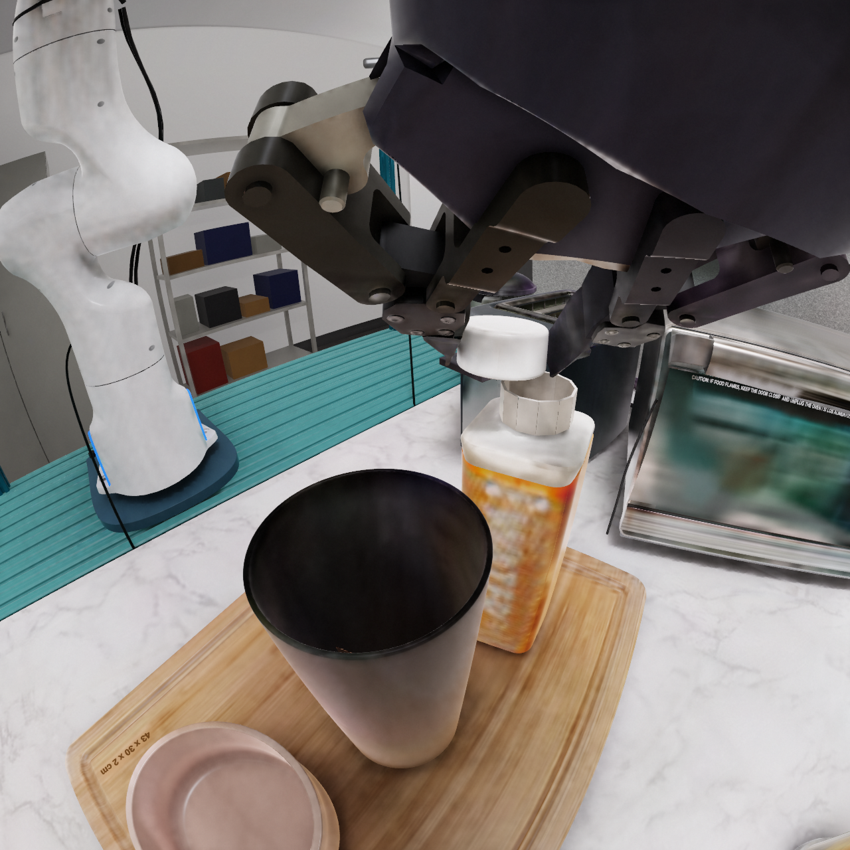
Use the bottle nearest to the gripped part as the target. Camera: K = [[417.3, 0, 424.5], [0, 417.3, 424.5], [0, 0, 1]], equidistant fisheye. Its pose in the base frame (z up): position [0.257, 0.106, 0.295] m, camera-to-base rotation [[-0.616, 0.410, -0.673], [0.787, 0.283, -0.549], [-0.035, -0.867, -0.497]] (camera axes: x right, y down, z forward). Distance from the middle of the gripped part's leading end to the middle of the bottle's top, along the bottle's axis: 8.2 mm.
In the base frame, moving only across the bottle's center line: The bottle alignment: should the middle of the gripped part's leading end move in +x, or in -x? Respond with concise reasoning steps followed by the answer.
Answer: Move right ≈ 18.7 mm, along [-0.42, 0.91, 0.00]
Move away from the camera ≈ 0.6 mm, along [-0.91, -0.42, 0.00]
x: 18.7 × -0.42 + 0.6 × -0.91 = -8.4 mm
So: -x

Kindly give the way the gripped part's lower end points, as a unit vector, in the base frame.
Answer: [0.09, -0.01, -1.00]

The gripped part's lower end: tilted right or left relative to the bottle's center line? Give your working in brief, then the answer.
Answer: Lower end at (501, 366)
20 mm back along its center line: (504, 324)
If it were straight, that would be at (502, 325)
The difference has a component of 1.9 px right
At about 2.2 px/mm, that's 1.9 / 2.2 = 0.9 mm
Its upper end leans asin(0.9 / 20) = 3° that way, so its lower end points left
So: Left

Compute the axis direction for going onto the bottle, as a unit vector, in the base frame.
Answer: [0.00, 0.00, -1.00]

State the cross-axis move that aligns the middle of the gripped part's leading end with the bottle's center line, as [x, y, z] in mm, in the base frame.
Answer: [-8.3, 16.8, 0.0]

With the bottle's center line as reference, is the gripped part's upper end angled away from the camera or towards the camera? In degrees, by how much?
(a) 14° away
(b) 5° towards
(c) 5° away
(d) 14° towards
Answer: c

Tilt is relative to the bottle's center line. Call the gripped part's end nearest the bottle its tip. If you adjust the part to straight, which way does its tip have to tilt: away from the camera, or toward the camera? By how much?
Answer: Away from the camera, 5 degrees

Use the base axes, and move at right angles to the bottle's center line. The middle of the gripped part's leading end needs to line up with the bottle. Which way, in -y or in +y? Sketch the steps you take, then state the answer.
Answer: Move right ≈ 18.7 mm, along [-0.42, 0.91, 0.00]
Move away from the camera ≈ 0.6 mm, along [-0.91, -0.42, 0.00]
y: 18.7 × 0.91 + 0.6 × -0.42 = 16.8 mm
So: +y
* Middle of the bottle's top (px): (539, 384)
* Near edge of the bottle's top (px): (539, 402)
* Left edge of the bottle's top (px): (500, 381)
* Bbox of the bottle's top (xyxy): [501, 370, 577, 402]
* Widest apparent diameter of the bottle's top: 76 px
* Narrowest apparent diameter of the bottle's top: 31 px
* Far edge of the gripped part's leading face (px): (503, 354)
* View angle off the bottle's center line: 66°
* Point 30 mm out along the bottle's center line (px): (544, 324)
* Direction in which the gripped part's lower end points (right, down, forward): [-0.03, 0.90, 0.44]
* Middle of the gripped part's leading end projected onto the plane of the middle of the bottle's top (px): (500, 382)
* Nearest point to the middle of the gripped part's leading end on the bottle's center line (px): (540, 368)
